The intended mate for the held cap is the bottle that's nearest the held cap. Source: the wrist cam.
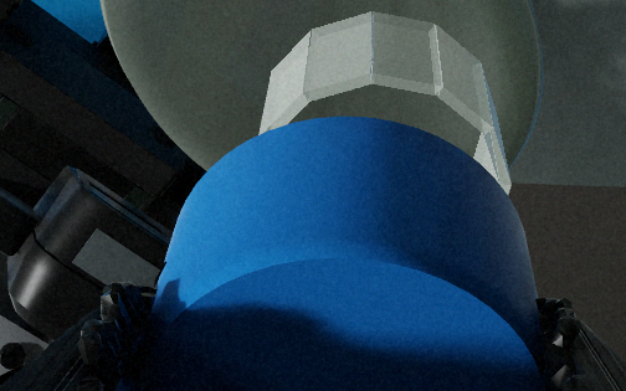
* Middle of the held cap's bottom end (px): [349, 272]
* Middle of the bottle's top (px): [378, 190]
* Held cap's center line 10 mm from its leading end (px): [346, 335]
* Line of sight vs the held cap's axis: 38°
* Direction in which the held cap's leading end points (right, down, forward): [0.02, -0.47, 0.88]
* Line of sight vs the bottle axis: 34°
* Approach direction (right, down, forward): [0.01, -0.47, 0.88]
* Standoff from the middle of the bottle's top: 19 mm
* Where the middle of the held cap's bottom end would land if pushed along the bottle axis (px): [353, 176]
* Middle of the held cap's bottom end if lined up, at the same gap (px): [379, 288]

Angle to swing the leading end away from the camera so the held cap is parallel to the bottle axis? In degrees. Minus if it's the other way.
0

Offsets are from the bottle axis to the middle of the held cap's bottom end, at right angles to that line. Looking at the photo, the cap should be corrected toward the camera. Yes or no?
No
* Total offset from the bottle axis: 4 mm
